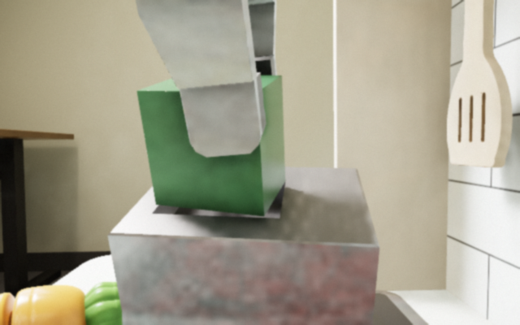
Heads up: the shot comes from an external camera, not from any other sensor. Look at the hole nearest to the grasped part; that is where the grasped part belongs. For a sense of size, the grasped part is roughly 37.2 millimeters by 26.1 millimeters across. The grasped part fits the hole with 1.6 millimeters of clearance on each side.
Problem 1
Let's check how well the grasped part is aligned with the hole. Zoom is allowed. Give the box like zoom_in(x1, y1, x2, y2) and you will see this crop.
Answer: zoom_in(80, 40, 300, 260)
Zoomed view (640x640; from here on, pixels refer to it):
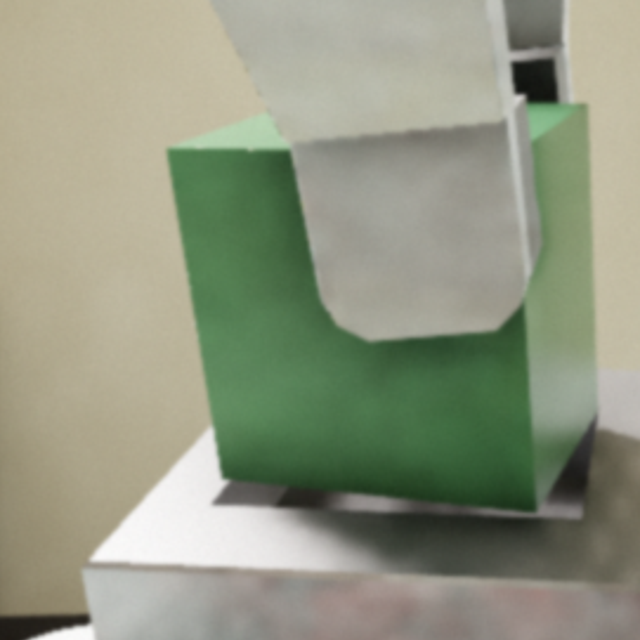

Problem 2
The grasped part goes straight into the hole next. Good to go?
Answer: No. Twist the grasped part 10° anticlockwise, as seen from its rear end. Then guide it straight in.

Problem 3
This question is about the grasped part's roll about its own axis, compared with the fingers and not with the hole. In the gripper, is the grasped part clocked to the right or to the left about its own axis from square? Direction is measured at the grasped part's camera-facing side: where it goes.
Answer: left

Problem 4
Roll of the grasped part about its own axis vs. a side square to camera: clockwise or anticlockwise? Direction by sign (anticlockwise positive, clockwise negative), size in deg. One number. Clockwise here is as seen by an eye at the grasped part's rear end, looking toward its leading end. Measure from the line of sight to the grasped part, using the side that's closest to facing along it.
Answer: -25

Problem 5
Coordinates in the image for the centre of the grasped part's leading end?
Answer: (418, 443)

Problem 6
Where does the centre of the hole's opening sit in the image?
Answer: (420, 452)

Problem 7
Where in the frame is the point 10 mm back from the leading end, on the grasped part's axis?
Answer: (410, 364)

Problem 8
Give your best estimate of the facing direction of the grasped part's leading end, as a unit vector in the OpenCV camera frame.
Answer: [0.05, 0.93, 0.37]

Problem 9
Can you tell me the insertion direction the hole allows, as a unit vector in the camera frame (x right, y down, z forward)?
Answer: [0.03, 0.93, 0.36]

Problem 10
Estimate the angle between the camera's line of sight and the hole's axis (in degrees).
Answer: 65

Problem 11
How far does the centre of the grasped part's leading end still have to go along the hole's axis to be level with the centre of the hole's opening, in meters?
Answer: 0.001 m

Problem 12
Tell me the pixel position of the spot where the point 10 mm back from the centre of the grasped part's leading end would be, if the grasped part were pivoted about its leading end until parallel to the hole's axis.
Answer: (412, 364)

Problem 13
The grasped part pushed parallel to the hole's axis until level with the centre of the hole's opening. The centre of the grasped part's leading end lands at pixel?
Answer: (418, 451)
